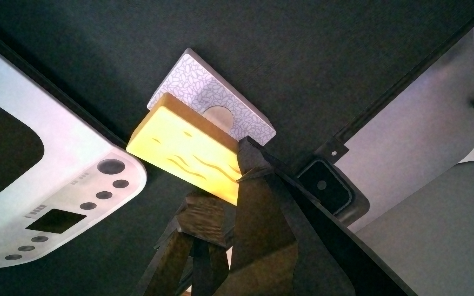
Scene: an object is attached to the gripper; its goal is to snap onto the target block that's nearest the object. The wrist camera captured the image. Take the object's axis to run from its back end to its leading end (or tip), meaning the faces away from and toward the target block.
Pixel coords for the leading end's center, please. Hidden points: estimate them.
(223, 159)
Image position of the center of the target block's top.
(217, 121)
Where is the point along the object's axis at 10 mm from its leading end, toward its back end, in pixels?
(223, 175)
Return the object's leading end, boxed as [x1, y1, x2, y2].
[131, 89, 293, 201]
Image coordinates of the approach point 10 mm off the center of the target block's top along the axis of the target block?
(218, 129)
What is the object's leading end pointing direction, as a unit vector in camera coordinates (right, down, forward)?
[-0.07, -0.66, 0.75]
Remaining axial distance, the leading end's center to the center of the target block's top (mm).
32 mm
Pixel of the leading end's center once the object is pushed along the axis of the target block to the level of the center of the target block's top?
(218, 127)
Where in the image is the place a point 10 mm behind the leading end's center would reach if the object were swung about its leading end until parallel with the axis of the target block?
(225, 173)
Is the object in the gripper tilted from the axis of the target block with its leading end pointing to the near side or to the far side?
Near side
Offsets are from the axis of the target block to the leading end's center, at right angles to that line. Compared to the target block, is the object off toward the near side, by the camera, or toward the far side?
Toward the far side, 4 mm.
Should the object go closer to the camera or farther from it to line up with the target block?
Closer
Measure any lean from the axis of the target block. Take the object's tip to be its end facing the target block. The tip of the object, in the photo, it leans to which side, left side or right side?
right
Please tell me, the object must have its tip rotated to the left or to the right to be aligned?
To the left.
